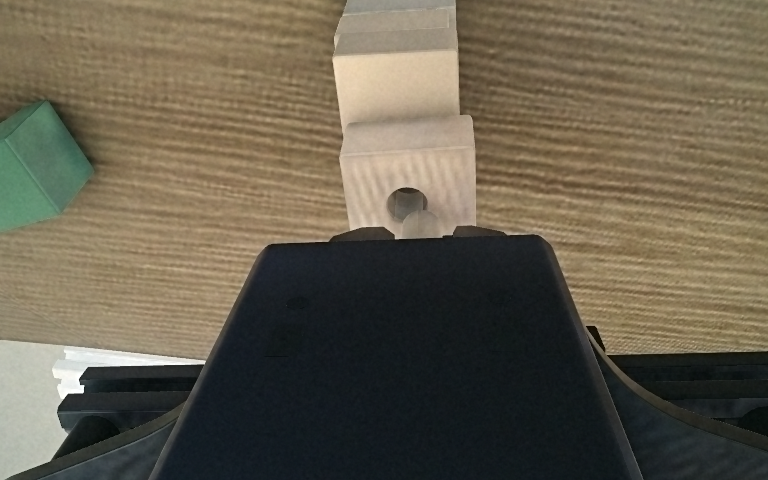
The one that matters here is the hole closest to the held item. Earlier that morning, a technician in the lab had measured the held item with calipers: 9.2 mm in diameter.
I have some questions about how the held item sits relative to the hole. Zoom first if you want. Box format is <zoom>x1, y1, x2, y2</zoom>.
<zoom>360, 160, 470, 270</zoom>
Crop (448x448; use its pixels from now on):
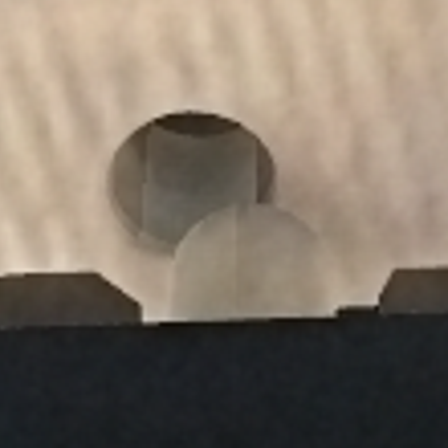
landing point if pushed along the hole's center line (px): (252, 242)
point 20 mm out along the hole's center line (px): (179, 402)
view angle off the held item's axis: 21°
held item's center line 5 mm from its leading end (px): (250, 308)
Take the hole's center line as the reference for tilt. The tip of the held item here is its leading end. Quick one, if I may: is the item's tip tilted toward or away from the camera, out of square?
Away
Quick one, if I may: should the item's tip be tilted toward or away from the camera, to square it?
Toward
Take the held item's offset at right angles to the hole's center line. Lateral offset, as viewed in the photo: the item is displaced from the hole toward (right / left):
Right
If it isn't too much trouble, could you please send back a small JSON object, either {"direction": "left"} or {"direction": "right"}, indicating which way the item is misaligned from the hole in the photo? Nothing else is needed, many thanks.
{"direction": "right"}
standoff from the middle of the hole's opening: 3 mm
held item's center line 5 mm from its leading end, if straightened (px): (249, 329)
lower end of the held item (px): (251, 276)
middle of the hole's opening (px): (193, 188)
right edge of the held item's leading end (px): (331, 280)
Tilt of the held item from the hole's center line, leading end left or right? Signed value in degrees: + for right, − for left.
0
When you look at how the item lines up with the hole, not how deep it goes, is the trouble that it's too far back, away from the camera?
Yes
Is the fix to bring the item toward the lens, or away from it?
Toward the lens, 4 mm.
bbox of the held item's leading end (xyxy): [170, 200, 331, 351]
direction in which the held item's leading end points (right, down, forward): [0.05, -0.37, 0.93]
